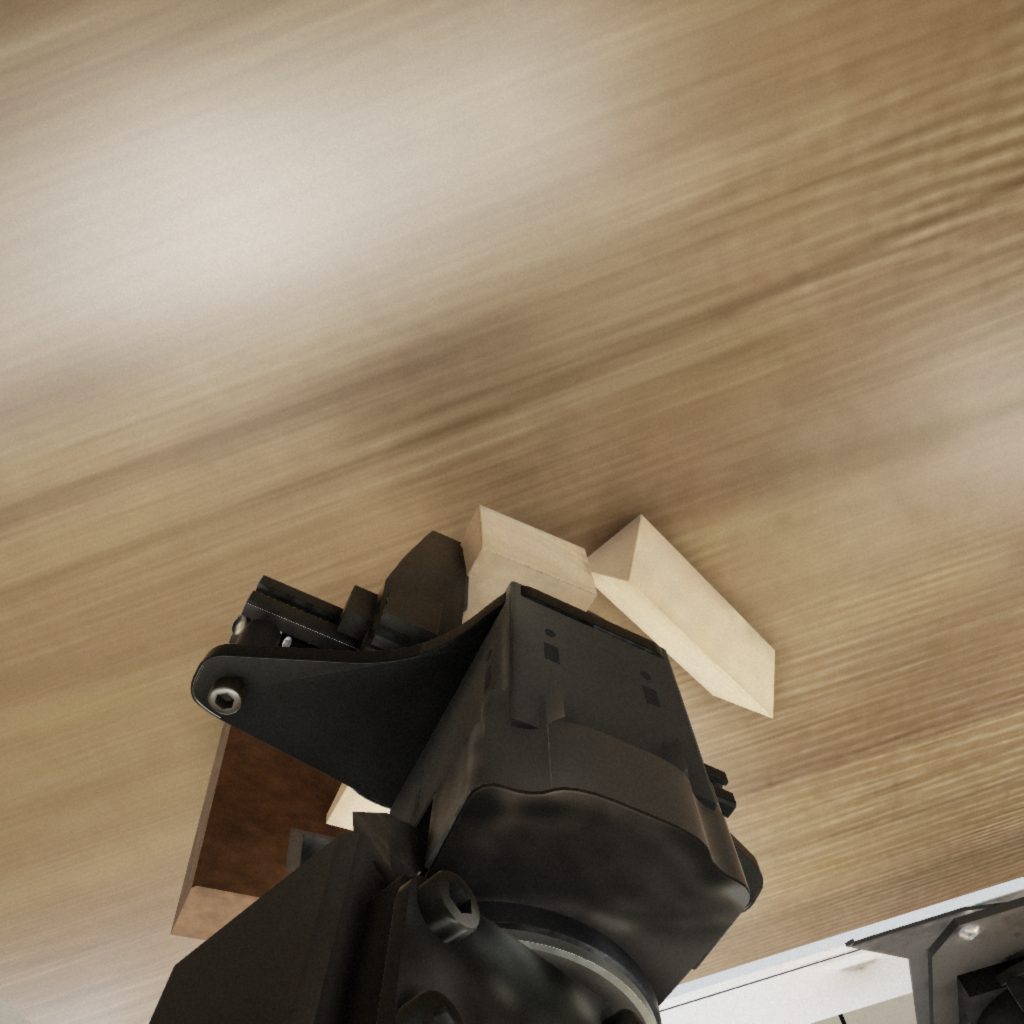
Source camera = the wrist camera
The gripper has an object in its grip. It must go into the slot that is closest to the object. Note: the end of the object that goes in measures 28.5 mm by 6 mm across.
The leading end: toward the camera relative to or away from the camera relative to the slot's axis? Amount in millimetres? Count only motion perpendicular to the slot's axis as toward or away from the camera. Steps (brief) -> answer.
Leading end at (377, 834), slot at (361, 864)
Gap along the axis ≈ 15.1 mm
Pushed straight in, it lands at (356, 871)
Its miss has a component of 8.8 px toward the camera
Scale that way ≈ 3.04 px/mm
Offset = 8.8 / 3.04 = 2.9 mm
So: toward, 2.9 mm

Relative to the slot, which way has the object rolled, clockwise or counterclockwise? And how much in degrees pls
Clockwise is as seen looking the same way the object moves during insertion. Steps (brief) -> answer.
Across its leading end, its midline runs from (325, 819) to (428, 848)
Matched to the slot, that would run from (325, 821) to (427, 845)
So it's rolled about 3° clockwise
So: clockwise, 3°

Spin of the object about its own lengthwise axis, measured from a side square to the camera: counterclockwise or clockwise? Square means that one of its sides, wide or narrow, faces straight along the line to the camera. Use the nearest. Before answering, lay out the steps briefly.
Across its leading end, its midline runs from (325, 819) to (428, 848)
Square to the camera, that would run from (330, 806) to (425, 862)
So it's rolled about 20° counterclockwise
So: counterclockwise

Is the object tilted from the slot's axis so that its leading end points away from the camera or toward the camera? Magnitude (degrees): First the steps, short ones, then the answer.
If it were straight, the object would be seen about 44° from end-on
It's seen about 48° from end-on
Its tail end leans 48 - 44 = 4° away from the camera, so its leading end points toward the camera
So: toward, 4°

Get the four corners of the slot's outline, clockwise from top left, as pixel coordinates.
(303, 834), (418, 858), (419, 894), (299, 869)

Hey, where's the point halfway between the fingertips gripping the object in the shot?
(497, 606)

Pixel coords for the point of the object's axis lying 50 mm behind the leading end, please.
(459, 688)
